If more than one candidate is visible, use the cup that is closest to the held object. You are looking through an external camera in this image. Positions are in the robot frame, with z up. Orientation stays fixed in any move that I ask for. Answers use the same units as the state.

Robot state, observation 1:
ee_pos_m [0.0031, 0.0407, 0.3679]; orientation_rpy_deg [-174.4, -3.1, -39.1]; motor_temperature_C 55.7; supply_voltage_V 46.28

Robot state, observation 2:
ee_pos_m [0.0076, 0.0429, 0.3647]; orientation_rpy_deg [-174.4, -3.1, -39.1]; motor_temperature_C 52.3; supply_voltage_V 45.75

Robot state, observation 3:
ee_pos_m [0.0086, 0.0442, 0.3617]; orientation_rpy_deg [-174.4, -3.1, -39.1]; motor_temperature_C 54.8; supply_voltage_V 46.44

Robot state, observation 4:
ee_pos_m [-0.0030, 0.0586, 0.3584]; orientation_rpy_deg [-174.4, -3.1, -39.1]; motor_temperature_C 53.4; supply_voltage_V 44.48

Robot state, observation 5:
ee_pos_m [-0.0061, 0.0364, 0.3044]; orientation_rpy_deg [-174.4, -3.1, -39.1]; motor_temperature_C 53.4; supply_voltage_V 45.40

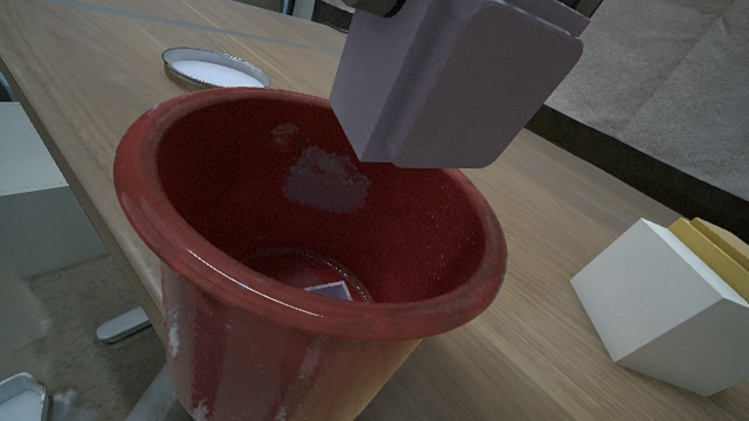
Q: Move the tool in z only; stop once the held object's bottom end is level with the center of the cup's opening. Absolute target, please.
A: [-0.0061, 0.0364, 0.2897]

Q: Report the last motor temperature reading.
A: 53.4 C

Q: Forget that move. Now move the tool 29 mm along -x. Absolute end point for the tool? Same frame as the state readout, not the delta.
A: [-0.0351, 0.0364, 0.3044]
